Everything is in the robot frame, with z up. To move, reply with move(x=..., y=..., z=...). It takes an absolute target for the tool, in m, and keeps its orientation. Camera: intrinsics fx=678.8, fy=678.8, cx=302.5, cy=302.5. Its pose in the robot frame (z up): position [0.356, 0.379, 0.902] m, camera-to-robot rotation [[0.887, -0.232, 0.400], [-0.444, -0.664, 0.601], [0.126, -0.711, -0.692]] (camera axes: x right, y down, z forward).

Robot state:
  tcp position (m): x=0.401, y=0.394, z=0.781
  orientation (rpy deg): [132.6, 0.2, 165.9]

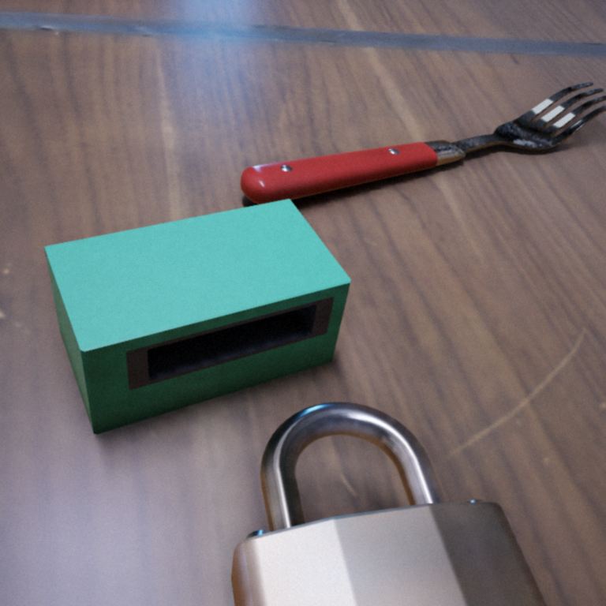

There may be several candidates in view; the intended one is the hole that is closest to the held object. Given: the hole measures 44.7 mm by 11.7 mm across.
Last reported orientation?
[132.6, 0.2, 165.9]
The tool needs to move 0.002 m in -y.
move(x=0.401, y=0.392, z=0.781)
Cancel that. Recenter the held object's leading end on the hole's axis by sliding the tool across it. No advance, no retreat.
move(x=0.392, y=0.394, z=0.775)
